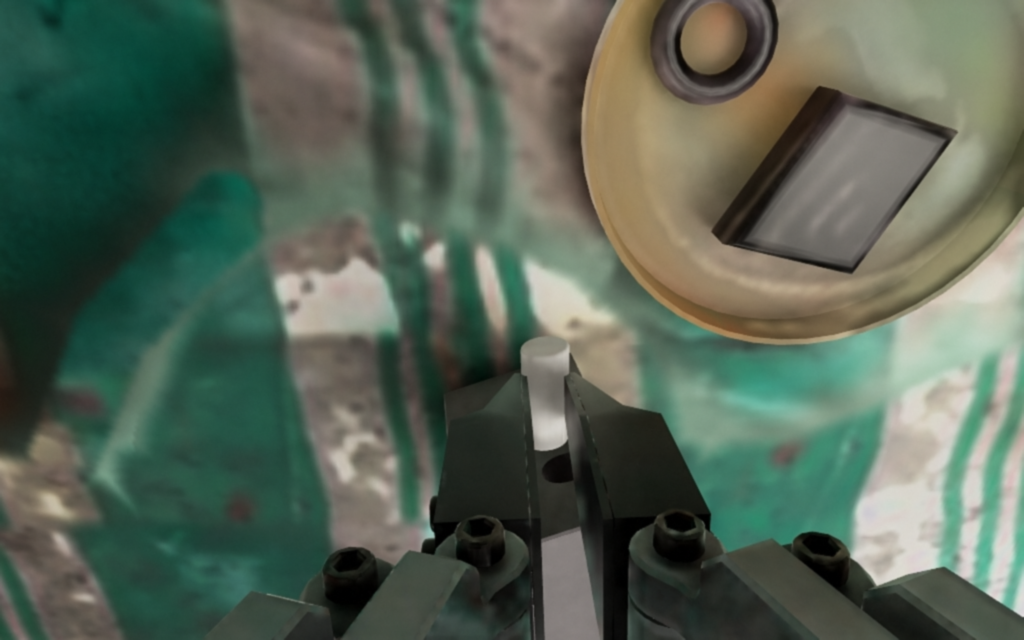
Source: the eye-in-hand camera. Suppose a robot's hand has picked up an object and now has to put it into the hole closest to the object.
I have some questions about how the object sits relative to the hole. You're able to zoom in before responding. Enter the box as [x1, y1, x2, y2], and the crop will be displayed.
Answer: [390, 310, 670, 590]
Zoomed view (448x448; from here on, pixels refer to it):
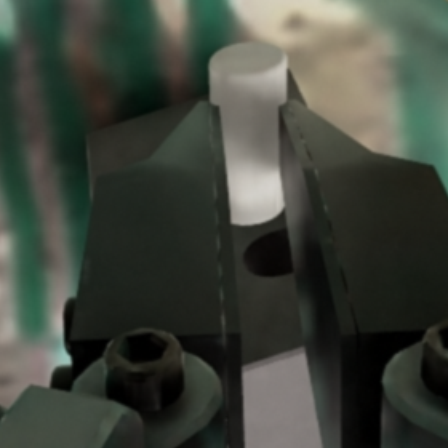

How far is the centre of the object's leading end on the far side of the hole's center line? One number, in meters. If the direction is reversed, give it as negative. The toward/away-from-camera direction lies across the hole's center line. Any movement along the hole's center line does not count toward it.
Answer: -0.002

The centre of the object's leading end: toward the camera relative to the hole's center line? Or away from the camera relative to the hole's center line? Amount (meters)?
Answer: 0.002 m toward

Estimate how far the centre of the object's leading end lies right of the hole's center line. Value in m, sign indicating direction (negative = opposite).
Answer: -0.003

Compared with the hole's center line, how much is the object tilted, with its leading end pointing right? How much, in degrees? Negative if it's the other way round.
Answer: -11.2

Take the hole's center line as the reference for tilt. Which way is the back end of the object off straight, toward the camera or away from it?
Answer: Toward the camera, by 2.4°.

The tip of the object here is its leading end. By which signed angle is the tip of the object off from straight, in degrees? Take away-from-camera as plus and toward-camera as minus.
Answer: +2.4°

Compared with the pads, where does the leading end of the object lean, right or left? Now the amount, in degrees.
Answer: 2.8° right

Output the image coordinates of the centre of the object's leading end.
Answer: (249, 206)

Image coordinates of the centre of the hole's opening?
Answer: (283, 250)

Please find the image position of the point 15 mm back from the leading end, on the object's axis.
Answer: (242, 108)

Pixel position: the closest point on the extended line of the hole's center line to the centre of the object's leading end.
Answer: (264, 190)

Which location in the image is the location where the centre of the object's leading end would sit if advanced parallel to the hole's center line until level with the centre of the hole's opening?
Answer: (269, 266)
